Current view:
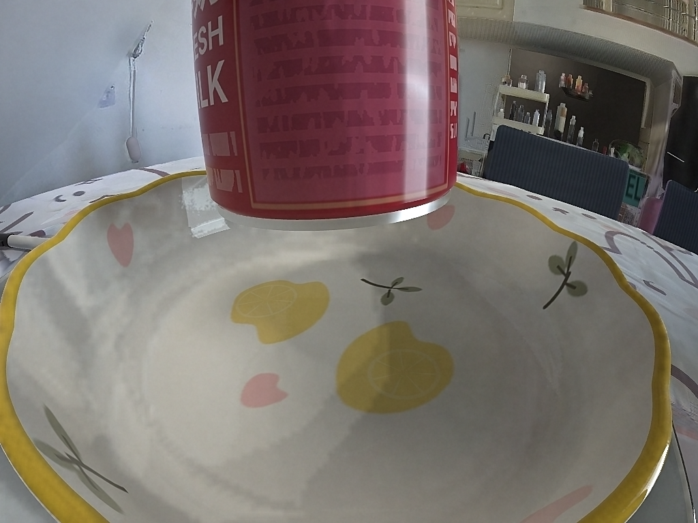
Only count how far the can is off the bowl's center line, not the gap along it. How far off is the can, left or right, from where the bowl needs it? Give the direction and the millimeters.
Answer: 3 mm left

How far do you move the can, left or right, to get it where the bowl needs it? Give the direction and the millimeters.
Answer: 3 mm right

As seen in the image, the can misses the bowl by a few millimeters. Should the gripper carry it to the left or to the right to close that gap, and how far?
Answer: To the right, 3 mm

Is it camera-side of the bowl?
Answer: No.

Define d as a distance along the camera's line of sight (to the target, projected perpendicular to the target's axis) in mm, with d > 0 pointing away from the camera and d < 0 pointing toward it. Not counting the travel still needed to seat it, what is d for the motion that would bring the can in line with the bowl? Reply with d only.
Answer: -15

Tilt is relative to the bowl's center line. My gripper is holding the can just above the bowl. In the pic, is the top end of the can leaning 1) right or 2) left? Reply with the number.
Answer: 2
